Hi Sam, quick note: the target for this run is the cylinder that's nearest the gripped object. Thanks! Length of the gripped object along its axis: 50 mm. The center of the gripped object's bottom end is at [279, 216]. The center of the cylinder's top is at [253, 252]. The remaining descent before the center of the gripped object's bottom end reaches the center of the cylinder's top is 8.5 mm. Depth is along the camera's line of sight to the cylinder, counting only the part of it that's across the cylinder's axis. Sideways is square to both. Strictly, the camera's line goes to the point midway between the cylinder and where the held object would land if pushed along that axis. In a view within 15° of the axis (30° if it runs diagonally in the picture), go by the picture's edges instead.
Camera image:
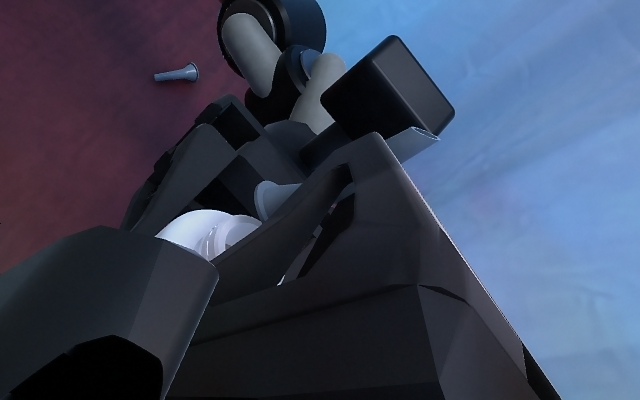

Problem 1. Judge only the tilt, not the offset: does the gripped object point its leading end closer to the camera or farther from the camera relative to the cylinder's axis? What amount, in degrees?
closer, 15°
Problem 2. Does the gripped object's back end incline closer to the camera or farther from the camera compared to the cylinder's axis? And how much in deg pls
farther, 15°
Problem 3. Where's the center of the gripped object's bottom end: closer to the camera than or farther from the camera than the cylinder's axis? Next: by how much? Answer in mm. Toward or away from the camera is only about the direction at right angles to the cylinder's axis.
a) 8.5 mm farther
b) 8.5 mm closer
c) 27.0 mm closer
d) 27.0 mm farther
a
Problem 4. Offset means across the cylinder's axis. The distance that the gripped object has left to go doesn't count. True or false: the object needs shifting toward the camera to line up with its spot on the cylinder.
True
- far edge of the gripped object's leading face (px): [293, 207]
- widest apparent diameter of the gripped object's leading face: 78 px
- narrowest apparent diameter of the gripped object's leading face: 35 px
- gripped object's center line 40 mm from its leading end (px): [400, 147]
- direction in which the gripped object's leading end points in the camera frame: [-0.81, 0.46, 0.36]
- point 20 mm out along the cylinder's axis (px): [298, 223]
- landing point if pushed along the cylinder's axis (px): [262, 228]
